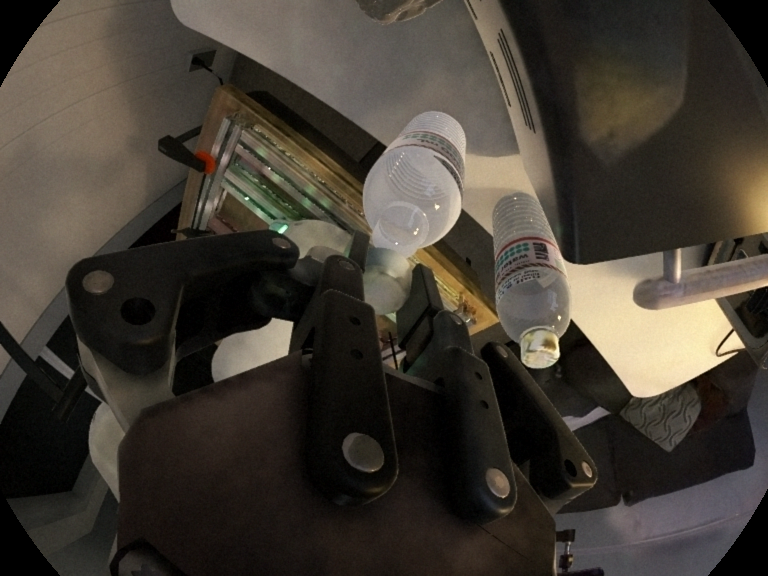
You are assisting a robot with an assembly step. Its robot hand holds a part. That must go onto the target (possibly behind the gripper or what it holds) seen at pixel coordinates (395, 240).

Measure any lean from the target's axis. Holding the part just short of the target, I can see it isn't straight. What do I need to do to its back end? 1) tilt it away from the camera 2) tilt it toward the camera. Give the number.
1
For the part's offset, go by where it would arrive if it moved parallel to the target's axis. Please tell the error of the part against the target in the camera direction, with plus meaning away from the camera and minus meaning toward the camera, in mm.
+1.7 mm
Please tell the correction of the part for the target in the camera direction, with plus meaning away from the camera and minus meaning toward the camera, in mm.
-1.7 mm
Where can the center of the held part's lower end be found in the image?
(381,273)
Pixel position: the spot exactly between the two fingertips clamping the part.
(384,266)
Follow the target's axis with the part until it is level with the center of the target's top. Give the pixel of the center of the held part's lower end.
(393,242)
